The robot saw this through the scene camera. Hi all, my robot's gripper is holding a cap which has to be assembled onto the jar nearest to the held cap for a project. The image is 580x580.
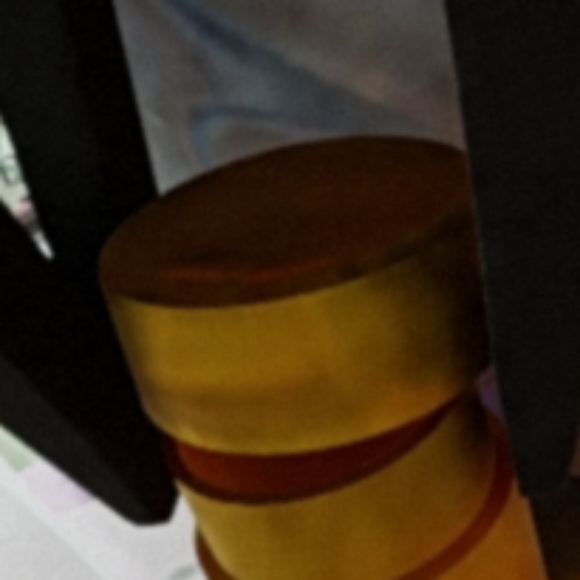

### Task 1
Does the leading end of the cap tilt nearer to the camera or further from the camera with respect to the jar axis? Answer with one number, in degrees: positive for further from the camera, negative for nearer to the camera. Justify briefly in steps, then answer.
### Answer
If it were straight, the cap would be seen about 59° from end-on
It's seen about 61° from end-on
Its back end leans 61 - 59 = 2° further from the camera, so its leading end points nearer to the camera
Answer: -2

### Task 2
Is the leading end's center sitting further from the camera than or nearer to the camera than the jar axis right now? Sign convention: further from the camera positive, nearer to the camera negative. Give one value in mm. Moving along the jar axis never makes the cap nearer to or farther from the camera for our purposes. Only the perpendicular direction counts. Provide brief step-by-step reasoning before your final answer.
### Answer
Leading end at (321, 339), jar at (310, 391)
Gap along the axis ≈ 3.2 mm
Pushed straight on, it lands at (334, 373)
Its miss has a component of 8.9 px further from the camera
Scale that way ≈ 7.17 px/mm
Offset = 8.9 / 7.17 = 1.2 mm
Answer: 1.2

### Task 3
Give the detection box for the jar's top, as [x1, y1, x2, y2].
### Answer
[161, 299, 467, 504]

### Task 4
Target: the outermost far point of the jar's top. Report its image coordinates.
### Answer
(283, 317)

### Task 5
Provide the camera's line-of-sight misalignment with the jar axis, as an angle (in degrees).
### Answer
57°

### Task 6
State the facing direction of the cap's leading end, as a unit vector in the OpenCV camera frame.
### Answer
[0.24, 0.84, 0.49]

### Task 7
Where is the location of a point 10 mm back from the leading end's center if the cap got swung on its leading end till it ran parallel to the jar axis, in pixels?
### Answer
(277, 226)
